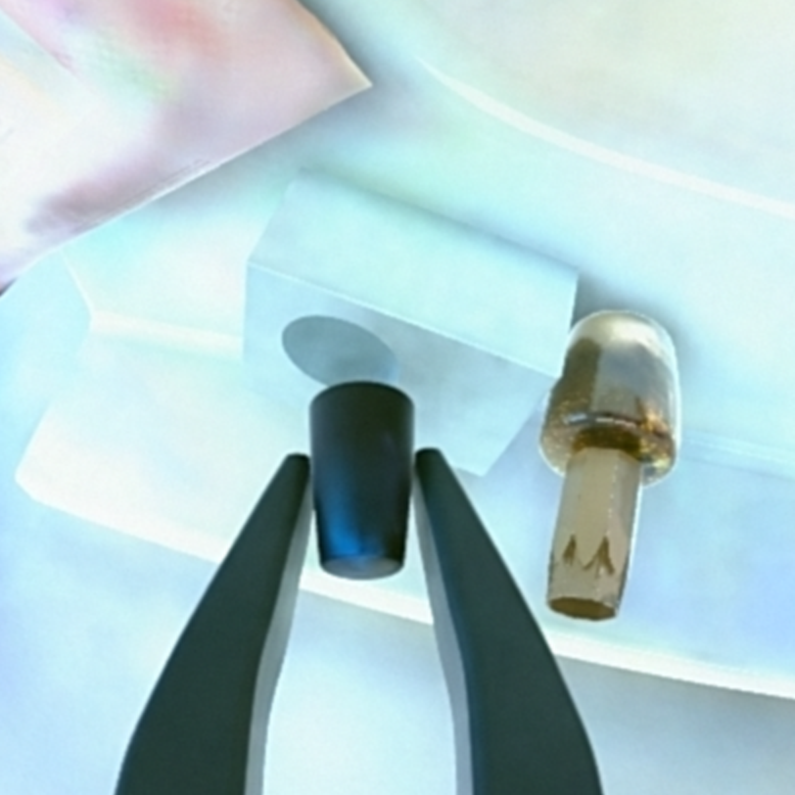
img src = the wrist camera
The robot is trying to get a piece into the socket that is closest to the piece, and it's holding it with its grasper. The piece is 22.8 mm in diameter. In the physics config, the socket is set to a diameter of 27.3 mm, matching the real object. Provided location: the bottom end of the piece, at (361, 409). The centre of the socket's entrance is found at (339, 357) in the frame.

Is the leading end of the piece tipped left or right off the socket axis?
Left

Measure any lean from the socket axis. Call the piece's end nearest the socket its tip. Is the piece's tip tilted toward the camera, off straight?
No.

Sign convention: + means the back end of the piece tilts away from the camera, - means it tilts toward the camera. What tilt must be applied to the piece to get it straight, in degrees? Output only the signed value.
+4.4

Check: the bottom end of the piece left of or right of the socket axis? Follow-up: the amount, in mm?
Right, 9 mm

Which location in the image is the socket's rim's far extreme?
(329, 387)

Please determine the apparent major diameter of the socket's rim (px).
124 px

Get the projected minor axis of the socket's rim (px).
68 px

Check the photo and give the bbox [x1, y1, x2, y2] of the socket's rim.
[282, 315, 399, 394]

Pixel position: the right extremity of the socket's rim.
(397, 379)

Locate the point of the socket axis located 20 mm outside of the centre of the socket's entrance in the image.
(308, 432)

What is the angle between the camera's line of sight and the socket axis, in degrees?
56.9°

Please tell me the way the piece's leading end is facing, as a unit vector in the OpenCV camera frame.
[0.01, -0.84, 0.55]

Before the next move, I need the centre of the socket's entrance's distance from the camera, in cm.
15.8 cm

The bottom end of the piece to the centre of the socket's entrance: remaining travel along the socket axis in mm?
10 mm

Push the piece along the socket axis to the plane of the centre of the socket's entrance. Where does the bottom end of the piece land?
(375, 372)
